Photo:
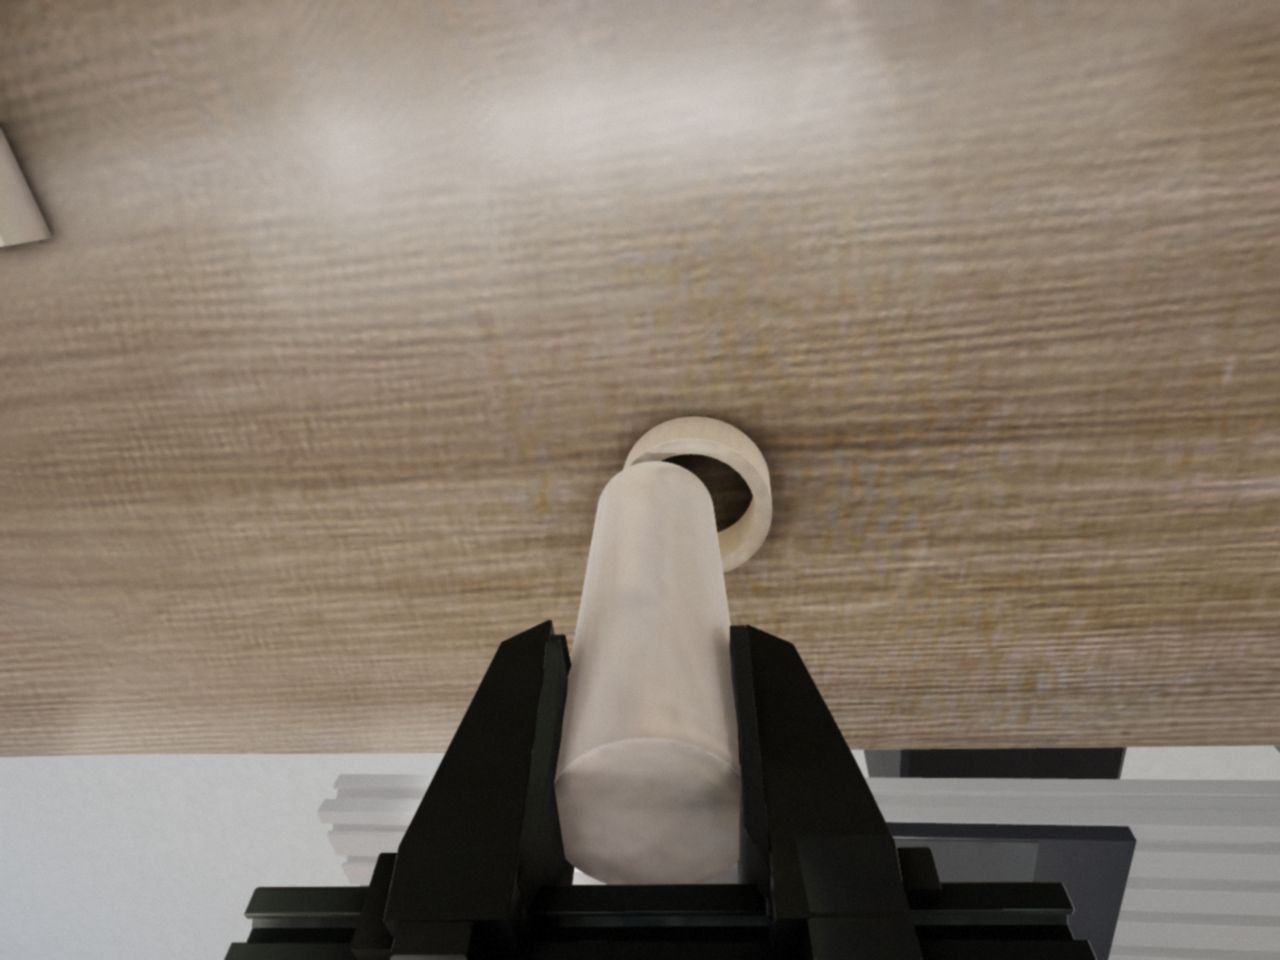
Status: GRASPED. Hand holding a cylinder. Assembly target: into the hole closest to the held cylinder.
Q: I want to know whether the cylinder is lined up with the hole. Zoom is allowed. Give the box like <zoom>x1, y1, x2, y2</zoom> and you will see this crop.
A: <zoom>380, 230, 1020, 870</zoom>
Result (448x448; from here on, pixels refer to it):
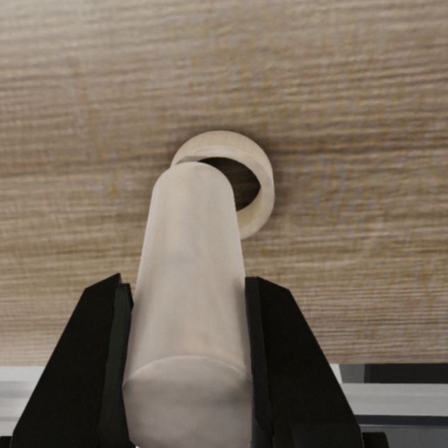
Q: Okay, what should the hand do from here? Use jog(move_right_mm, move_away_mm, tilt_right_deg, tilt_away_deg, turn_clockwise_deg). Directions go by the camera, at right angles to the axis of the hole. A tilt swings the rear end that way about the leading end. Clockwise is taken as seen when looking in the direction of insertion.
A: jog(9.2, 0.4, -5, 2, 0)
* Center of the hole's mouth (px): (218, 197)
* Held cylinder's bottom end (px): (192, 198)
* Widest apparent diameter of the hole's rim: 87 px
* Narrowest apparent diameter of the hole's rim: 77 px
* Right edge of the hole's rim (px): (262, 204)
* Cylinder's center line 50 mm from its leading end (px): (191, 283)
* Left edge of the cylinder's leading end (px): (152, 193)
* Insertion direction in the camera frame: [0.12, -0.44, 0.89]
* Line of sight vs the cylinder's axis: 27.4 degrees
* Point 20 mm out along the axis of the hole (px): (215, 225)
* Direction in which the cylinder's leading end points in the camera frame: [0.03, -0.42, 0.91]
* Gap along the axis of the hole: 5.1 mm
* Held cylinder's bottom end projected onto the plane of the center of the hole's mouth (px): (194, 192)
